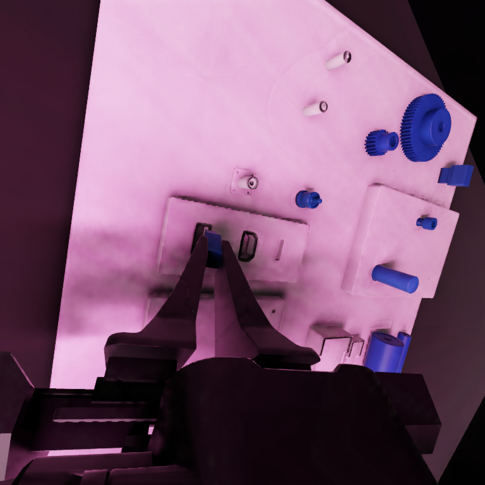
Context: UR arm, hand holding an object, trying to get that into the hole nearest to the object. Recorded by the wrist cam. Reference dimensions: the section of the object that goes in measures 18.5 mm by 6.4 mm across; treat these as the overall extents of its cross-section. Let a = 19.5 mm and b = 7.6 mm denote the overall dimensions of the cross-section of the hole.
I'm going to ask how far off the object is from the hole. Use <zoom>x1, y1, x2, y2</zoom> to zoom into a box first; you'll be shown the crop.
<zoom>160, 180, 260, 280</zoom>
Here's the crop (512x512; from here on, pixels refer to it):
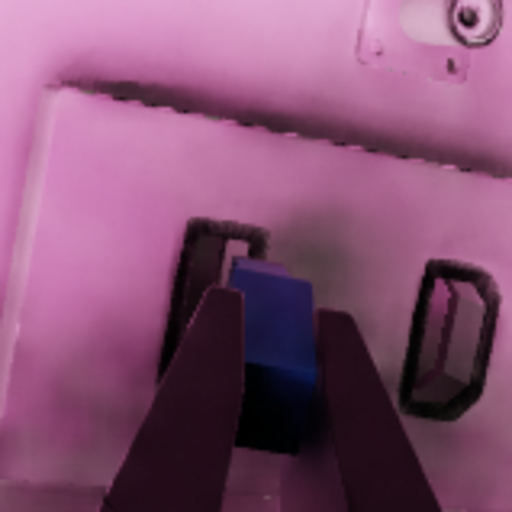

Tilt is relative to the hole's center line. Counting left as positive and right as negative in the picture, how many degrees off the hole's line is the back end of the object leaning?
14°

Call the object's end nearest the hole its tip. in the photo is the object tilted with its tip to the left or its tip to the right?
right

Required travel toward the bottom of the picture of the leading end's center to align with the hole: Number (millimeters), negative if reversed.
-0.1

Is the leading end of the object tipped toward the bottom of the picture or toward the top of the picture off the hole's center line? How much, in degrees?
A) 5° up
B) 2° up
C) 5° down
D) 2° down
A

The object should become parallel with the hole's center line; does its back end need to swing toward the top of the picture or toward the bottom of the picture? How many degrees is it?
up, 5°

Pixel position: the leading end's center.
[242, 329]

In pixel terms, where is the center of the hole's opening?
[211, 310]

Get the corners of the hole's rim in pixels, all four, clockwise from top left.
[198, 233], [252, 242], [224, 384], [170, 379]

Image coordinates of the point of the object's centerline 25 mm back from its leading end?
[266, 403]

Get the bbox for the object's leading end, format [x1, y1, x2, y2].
[201, 254, 284, 401]

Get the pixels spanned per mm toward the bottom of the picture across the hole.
7.4

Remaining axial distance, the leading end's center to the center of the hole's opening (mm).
11.1 mm
